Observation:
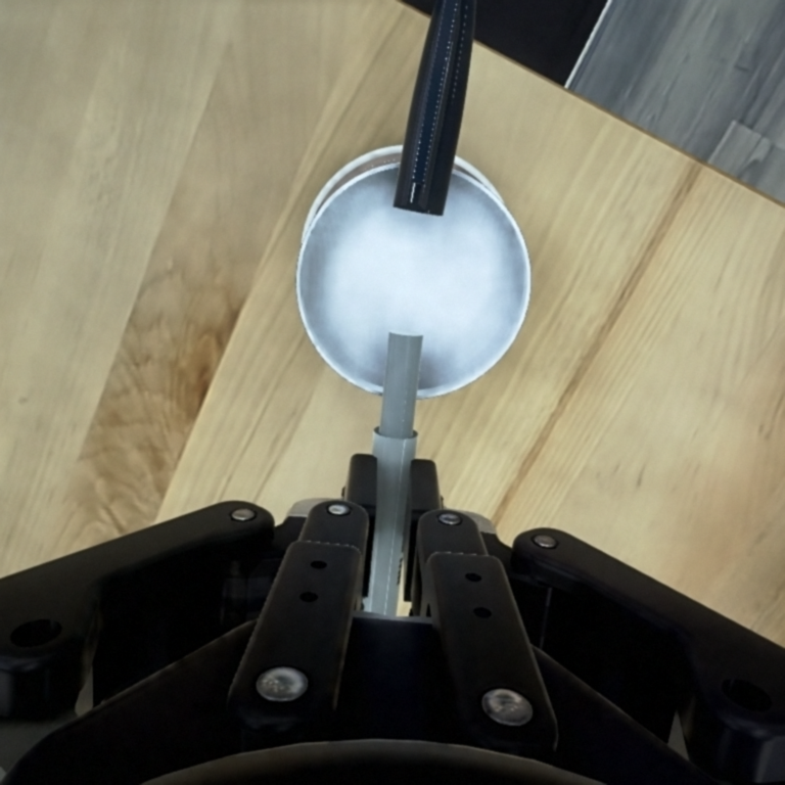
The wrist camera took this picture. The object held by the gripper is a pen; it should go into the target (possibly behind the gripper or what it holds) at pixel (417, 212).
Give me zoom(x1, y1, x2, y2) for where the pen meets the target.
zoom(240, 90, 560, 410)
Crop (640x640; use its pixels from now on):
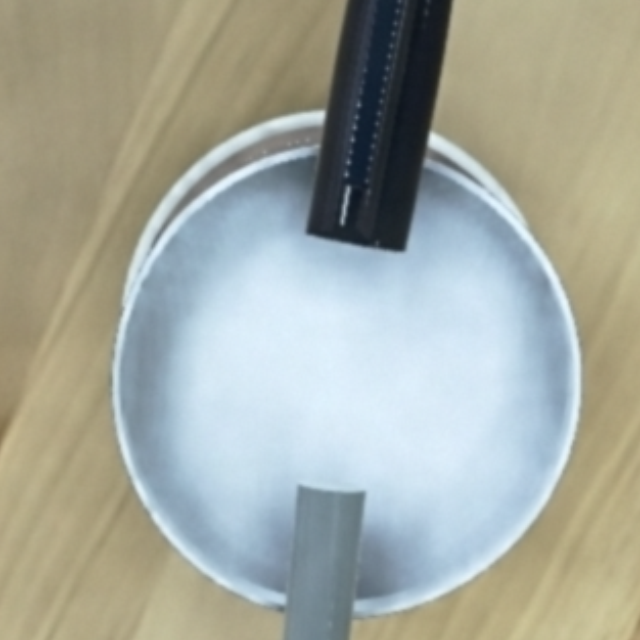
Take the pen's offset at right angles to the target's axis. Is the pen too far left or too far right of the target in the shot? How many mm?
Right, 2.7 mm
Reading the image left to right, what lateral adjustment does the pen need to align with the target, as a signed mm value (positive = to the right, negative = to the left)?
-2.7 mm
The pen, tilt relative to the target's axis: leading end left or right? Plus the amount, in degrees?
Left, 5 degrees
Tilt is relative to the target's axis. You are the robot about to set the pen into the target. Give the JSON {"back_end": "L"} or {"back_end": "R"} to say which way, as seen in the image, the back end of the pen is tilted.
{"back_end": "R"}
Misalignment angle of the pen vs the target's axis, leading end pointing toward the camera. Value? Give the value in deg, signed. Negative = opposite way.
-2
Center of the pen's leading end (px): [331, 485]
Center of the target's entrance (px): [354, 244]
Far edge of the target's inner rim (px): [355, 244]
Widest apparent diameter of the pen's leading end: 70 px
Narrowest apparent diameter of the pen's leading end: 10 px
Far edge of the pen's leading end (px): [332, 480]
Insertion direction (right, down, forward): [0.18, -0.95, -0.26]
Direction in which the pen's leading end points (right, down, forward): [0.10, -0.97, -0.24]
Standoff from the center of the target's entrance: 29.7 mm
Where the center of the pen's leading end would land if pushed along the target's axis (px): [376, 248]
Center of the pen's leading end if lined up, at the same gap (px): [310, 484]
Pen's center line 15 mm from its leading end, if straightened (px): [310, 596]
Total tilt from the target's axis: 5 degrees
